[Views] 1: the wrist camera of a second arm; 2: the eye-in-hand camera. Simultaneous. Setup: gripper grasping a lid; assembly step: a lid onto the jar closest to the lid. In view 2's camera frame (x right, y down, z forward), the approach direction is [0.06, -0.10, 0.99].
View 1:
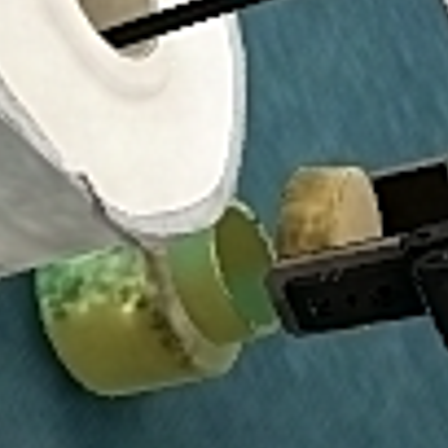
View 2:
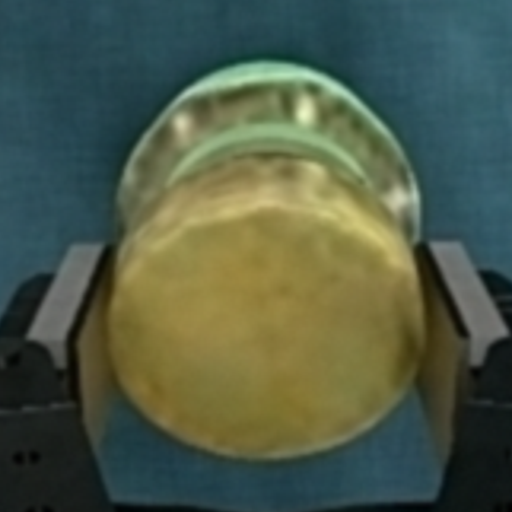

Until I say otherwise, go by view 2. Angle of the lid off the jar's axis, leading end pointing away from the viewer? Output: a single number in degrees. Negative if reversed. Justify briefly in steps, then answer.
If it were straight, the lid would be seen about 19° from end-on
It's seen about 35° from end-on
Its tail end leans 35 - 19 = 16° away from the viewer, so its leading end points toward the viewer
=> -16
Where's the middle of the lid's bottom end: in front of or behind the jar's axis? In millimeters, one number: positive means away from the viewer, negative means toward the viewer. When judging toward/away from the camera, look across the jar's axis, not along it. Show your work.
View 2: leading end at (265, 288), jar at (268, 256)
View 1: leading end at (304, 250), jar at (247, 266)
Let g be the gap along the axis, d the offset away from view 2's camera, and s the offset to the right in view 2
s ≈ -0.6 mm
In view 2 it looks 5.0 mm out along the axis: 0.3 g + 0.95 d + 0.01 s = 5.0
In view 1 it looks 15.4 mm out along the axis: 0.92 g + 0.14 d + 0.37 s = 15.4
Solving: g = 17.0 mm, d = -0.1 mm
=> -0.1
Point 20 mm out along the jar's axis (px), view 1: (314, 247)
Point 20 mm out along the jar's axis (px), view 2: (269, 295)
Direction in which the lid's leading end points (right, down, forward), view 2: [0.05, -0.36, 0.93]
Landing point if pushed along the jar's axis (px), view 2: (265, 255)
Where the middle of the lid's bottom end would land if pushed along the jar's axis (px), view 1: (246, 266)
